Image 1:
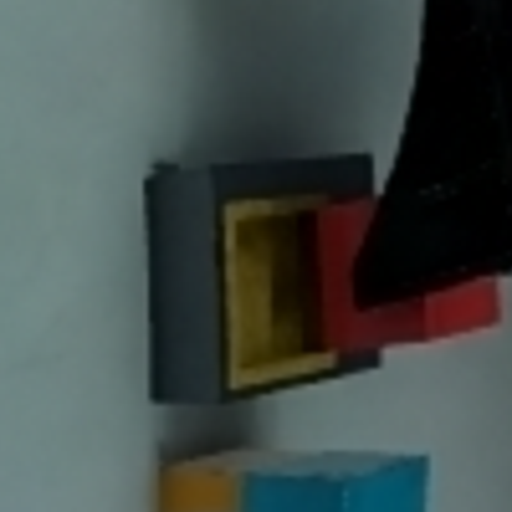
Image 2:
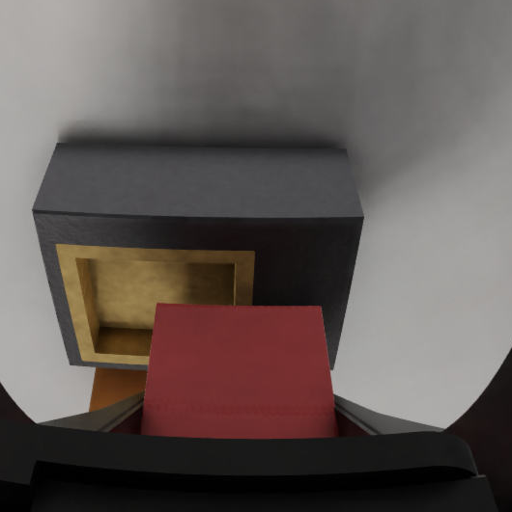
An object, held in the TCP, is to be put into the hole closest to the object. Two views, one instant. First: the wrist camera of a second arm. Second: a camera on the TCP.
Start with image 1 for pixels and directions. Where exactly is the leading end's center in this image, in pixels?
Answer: [361, 274]
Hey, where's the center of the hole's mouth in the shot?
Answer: [282, 288]
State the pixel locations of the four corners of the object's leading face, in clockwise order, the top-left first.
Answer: [315, 209], [392, 200], [402, 336], [325, 352]
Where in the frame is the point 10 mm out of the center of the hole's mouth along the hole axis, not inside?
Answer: [306, 286]
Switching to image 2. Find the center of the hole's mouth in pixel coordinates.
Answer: [159, 313]
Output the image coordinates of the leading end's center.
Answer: [237, 355]
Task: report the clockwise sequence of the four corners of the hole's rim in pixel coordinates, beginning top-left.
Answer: [75, 257], [236, 263], [233, 358], [94, 353]
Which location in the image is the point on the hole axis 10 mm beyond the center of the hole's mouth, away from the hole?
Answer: [156, 341]
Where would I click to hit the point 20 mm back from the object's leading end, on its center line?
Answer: [237, 417]
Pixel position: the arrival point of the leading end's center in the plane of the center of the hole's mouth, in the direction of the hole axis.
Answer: [236, 312]
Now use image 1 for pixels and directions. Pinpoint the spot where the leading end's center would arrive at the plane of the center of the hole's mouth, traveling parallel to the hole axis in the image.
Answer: [325, 277]
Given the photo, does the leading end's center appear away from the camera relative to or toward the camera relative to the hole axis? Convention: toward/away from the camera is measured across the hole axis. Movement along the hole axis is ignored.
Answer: Away
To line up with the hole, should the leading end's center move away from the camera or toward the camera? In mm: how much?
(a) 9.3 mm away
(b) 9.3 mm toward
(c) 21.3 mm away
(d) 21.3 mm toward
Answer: d
